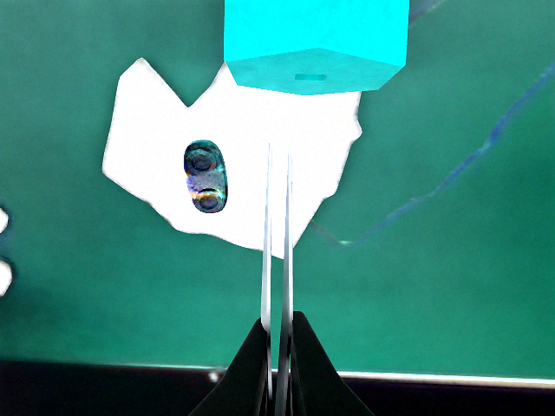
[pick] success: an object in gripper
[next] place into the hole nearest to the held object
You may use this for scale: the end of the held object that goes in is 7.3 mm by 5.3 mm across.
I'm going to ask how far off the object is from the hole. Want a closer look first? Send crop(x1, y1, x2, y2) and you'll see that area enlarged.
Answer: crop(120, 0, 390, 270)
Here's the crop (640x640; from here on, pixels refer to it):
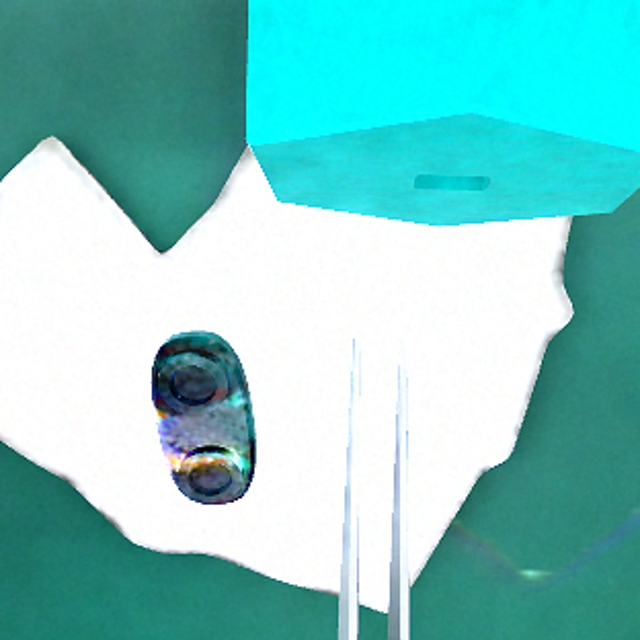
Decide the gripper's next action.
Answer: Turn the object 14° anticlockwise, as seen from its tail end. Shift the object 7.1 mm to the right. Then guide it straight in.
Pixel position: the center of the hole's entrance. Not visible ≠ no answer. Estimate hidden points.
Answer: (451, 183)
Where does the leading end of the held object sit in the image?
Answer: (380, 338)
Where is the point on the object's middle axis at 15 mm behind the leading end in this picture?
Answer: (376, 476)
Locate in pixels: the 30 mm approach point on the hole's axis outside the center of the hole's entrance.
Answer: (440, 464)
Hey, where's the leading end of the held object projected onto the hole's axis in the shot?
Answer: (445, 340)
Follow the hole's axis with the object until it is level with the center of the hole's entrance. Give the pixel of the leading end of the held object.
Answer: (385, 182)
